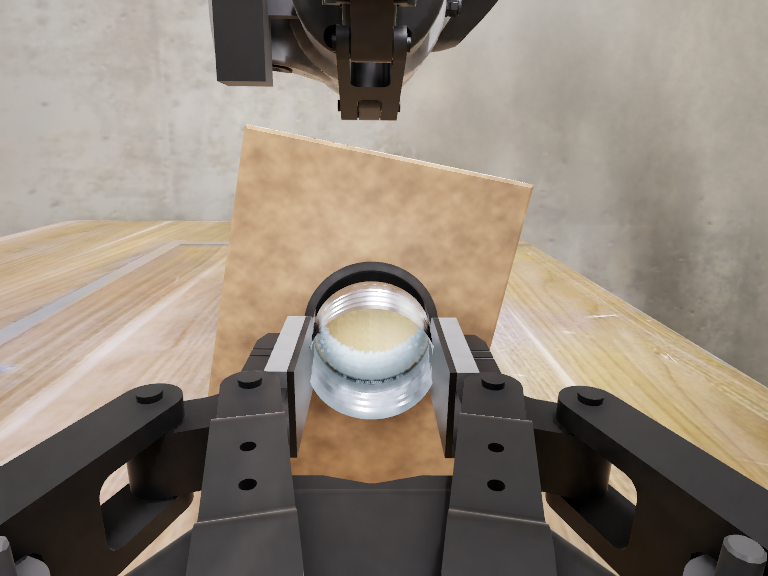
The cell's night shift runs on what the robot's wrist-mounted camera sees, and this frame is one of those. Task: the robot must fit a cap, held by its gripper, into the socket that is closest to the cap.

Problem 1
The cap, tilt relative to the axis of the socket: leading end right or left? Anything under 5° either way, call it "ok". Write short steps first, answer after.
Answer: Leading end at [371, 333]
10 mm back along its center line: [371, 350]
If it were straight, that would be at [372, 345]
The difference has a component of 1.0 px left
At about 3.51 px/mm, that's 1.0 / 3.51 = 0.3 mm
Its back end leans asin(0.3 / 10) = 2° that way, so its leading end points right
Final answer: ok
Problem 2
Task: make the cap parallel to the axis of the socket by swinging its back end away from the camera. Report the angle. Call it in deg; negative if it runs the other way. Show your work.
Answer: If it were straight, the cap would be seen about 19° from end-on
It's seen about 29° from end-on
Its back end leans 29 - 19 = 10° away from the camera, so its leading end points towards the camera
Final answer: -10
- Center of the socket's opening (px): [371, 327]
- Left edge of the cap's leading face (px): [313, 336]
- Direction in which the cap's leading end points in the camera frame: [-0.02, -0.41, 0.91]
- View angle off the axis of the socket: 19°
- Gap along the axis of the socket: 5.5 mm
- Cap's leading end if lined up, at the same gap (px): [371, 333]
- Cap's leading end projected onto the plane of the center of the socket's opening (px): [371, 327]
